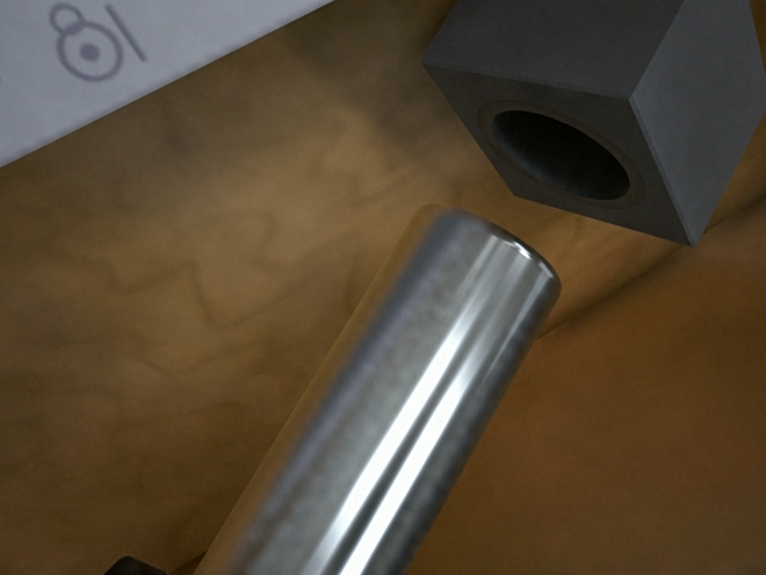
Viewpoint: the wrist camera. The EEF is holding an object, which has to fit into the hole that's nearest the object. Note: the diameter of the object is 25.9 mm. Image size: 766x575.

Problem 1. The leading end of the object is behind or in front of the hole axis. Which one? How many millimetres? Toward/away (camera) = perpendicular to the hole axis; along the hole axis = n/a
in front, 11 mm
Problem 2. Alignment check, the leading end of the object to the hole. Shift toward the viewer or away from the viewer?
away
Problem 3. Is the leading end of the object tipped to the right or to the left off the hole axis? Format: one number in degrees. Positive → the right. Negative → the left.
1
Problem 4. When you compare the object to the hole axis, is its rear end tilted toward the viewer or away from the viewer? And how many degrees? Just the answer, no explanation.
away, 1°
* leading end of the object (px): (491, 245)
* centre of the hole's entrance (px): (558, 157)
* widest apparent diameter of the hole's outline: 153 px
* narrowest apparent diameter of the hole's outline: 61 px
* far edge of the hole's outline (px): (543, 181)
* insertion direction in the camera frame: [0.51, -0.83, 0.21]
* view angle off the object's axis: 75°
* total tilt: 1°
